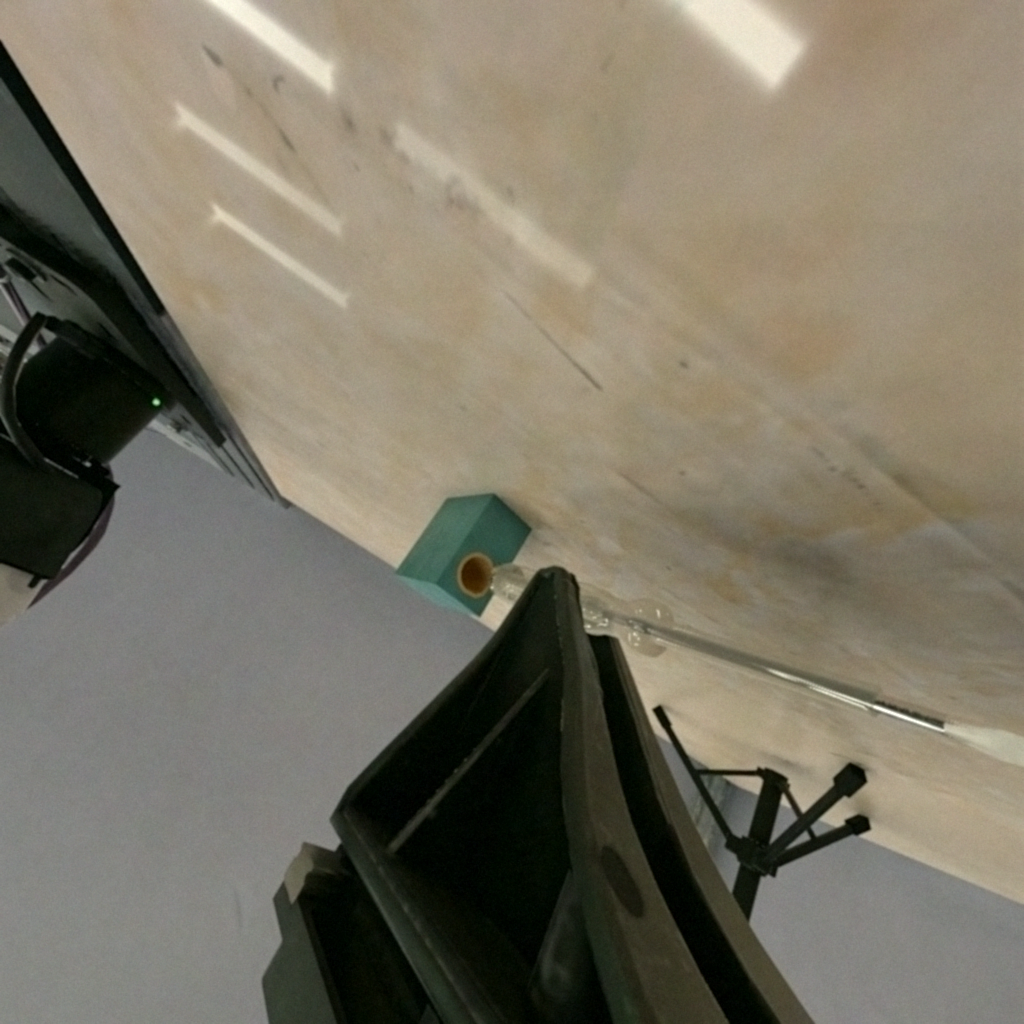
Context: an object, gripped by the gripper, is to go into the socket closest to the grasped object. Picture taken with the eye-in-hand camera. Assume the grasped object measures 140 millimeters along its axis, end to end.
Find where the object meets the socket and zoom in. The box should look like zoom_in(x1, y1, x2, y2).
zoom_in(420, 510, 570, 660)
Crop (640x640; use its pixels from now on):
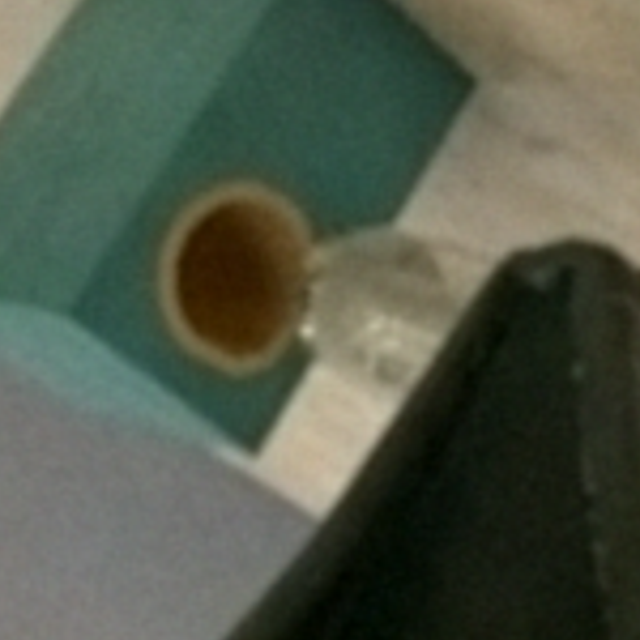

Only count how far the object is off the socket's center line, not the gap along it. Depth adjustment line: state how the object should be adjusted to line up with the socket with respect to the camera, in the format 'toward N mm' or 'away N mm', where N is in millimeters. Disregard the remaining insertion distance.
away 6.4 mm

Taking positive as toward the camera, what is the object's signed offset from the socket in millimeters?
+6.4 mm

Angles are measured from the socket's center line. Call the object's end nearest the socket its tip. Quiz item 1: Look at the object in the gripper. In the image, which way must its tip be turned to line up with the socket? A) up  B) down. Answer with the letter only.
B

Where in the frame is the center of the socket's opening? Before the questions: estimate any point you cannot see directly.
[240, 278]

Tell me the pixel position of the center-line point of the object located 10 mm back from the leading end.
[406, 316]

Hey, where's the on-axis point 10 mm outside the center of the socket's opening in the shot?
[292, 287]

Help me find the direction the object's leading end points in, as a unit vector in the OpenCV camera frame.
[-0.53, -0.04, 0.85]

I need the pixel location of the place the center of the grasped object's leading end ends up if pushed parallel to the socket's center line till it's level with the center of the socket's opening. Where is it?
[187, 269]
